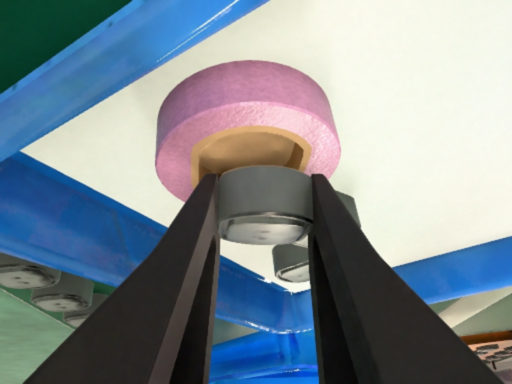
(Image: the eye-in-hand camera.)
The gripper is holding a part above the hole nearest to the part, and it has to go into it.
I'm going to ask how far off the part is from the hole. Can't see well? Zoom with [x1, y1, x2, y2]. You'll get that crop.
[180, 60, 410, 290]
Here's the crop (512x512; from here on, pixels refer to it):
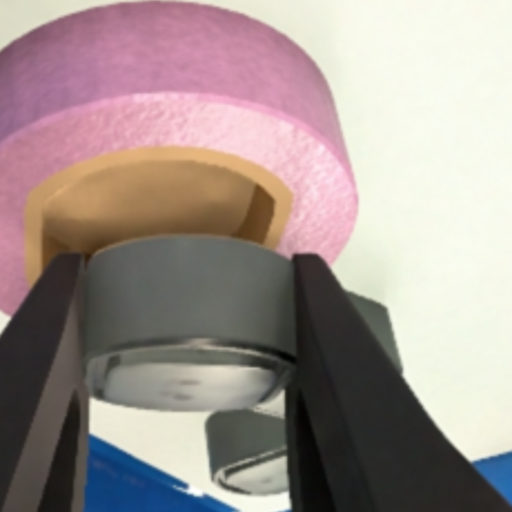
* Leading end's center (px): [187, 279]
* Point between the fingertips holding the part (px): [187, 288]
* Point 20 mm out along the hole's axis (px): [170, 395]
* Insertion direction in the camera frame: [-0.09, -0.85, 0.53]
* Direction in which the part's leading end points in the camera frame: [0.01, -0.93, 0.37]
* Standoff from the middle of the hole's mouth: 3.8 mm
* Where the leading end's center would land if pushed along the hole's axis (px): [183, 252]
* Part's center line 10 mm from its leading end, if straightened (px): [196, 352]
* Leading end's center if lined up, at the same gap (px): [157, 270]

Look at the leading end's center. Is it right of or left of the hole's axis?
Right

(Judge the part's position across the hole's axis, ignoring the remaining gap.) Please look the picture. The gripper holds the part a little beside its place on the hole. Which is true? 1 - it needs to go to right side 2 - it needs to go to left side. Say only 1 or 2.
2

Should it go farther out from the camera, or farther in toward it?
Farther in toward the camera, 2.6 mm.

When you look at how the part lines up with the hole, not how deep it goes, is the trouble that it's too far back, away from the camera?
Yes

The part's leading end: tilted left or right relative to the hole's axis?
Right

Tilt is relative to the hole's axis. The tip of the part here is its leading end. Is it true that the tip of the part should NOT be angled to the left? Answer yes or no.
no

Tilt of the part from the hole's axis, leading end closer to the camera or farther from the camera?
Closer

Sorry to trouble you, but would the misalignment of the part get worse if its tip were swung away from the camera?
No
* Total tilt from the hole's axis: 12 degrees
